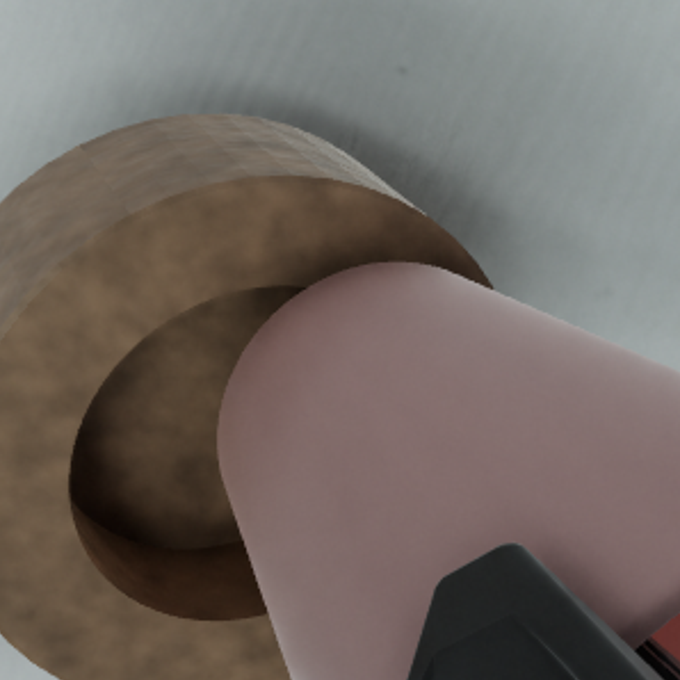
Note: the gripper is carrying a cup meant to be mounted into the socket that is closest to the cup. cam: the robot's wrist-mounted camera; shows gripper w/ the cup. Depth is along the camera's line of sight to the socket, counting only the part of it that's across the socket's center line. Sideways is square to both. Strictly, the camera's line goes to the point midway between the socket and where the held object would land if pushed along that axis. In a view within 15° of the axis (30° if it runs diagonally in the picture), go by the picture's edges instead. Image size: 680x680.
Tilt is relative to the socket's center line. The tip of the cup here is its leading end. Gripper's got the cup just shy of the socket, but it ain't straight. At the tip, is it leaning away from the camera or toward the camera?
Away
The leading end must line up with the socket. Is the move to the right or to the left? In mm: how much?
left, 21.8 mm
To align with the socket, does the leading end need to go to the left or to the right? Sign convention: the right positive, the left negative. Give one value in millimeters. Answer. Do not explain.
-21.8
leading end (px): [375, 416]
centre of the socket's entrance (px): [259, 460]
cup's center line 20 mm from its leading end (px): [416, 460]
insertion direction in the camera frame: [-0.42, -0.37, 0.83]
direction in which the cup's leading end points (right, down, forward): [-0.40, -0.31, 0.87]
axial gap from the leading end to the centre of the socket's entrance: 4.2 mm
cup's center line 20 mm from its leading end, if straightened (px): [419, 467]
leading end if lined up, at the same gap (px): [266, 471]
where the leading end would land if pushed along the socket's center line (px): [366, 406]
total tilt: 4°
